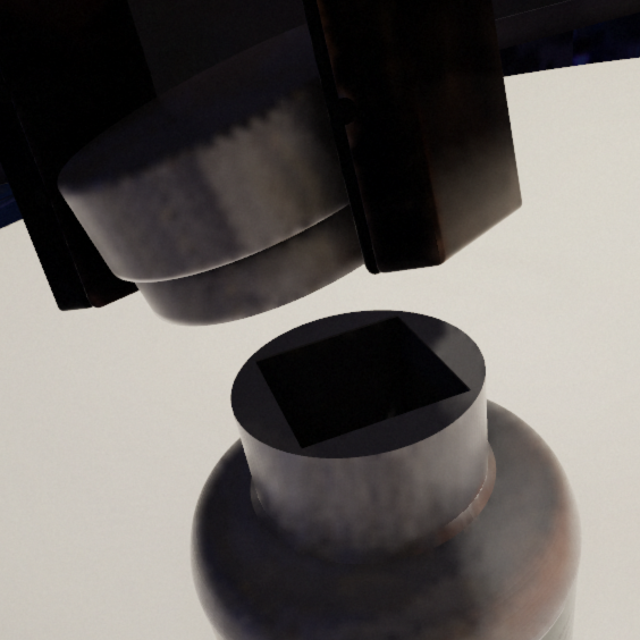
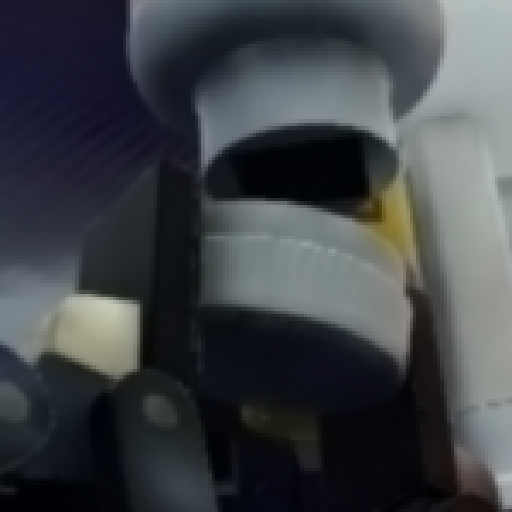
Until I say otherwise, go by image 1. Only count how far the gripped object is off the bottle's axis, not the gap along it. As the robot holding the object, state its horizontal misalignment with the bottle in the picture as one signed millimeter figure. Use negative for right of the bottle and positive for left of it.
+4.9 mm
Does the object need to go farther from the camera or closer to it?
Closer to the camera, by 4.9 mm.
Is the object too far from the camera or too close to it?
Too far from the camera, by 4.9 mm.
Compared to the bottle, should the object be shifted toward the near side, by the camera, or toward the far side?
Toward the near side, 4.9 mm.
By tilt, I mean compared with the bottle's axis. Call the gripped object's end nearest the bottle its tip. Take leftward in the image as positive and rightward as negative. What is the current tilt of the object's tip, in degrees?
-13.7°
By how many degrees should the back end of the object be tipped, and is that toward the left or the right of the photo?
13.7°, toward the right.
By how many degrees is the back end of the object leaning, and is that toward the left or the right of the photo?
13.7°, toward the left.
